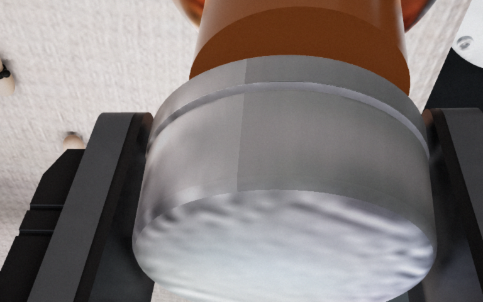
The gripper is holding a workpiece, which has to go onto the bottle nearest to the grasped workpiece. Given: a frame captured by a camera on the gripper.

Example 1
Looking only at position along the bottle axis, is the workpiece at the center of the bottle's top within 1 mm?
no
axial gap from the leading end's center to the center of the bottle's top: 9 mm
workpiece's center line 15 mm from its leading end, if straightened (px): [283, 239]
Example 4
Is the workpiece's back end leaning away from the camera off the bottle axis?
yes
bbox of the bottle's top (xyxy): [188, 5, 410, 161]
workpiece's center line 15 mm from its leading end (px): [285, 241]
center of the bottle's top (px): [297, 96]
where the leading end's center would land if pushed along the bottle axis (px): [286, 109]
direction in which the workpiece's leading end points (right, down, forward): [0.05, -0.81, 0.58]
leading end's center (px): [285, 151]
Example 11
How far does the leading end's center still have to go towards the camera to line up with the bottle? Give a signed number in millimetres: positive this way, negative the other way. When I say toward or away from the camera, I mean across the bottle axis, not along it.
3
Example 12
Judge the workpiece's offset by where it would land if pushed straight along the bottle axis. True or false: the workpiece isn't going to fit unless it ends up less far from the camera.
True
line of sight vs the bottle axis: 47°
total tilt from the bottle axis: 2°
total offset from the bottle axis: 4 mm
